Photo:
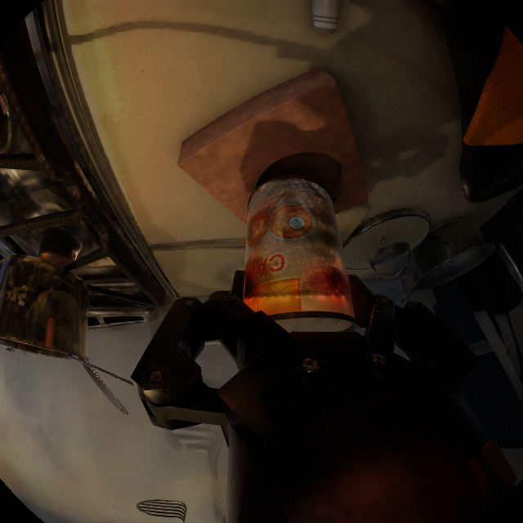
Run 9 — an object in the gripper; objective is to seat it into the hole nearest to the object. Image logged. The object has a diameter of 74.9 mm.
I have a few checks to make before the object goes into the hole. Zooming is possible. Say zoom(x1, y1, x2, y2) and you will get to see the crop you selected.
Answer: zoom(150, 60, 460, 370)
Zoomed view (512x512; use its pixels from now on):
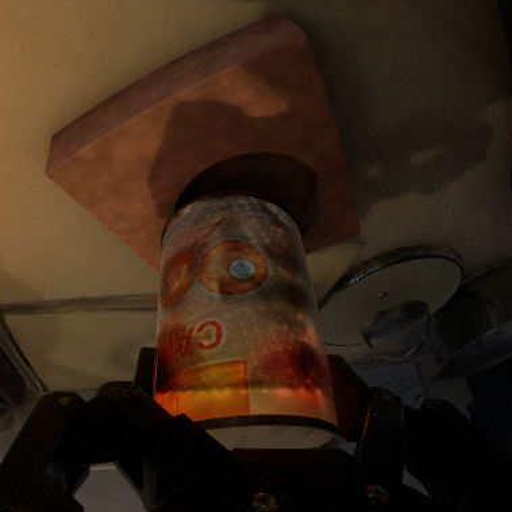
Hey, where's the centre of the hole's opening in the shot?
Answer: (250, 213)
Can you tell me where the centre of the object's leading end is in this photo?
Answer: (231, 245)
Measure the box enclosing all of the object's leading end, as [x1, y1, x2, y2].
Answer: [161, 189, 301, 288]
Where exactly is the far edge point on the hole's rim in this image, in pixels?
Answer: (260, 256)
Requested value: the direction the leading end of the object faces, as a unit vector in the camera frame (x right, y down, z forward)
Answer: [0.01, -0.85, 0.52]
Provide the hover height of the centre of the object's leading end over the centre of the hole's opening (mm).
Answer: 8.1 mm
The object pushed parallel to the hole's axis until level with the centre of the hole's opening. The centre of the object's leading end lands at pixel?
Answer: (228, 233)
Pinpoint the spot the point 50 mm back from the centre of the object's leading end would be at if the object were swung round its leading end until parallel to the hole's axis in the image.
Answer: (252, 327)
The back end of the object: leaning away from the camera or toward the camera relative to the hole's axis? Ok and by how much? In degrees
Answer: toward, 6°
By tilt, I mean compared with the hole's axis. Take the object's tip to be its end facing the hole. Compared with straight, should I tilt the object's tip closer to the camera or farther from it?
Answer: Closer to the camera.
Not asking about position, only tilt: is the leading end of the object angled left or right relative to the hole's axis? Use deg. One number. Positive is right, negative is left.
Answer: 6
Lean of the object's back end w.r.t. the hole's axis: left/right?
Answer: left
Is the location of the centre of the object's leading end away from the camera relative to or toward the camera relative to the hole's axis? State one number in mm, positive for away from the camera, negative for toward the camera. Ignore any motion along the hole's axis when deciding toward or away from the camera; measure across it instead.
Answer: 11.1
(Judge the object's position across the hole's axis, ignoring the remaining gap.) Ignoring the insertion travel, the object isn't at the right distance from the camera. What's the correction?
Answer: Bring it closer to the camera.
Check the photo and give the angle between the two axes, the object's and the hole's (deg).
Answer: 9°
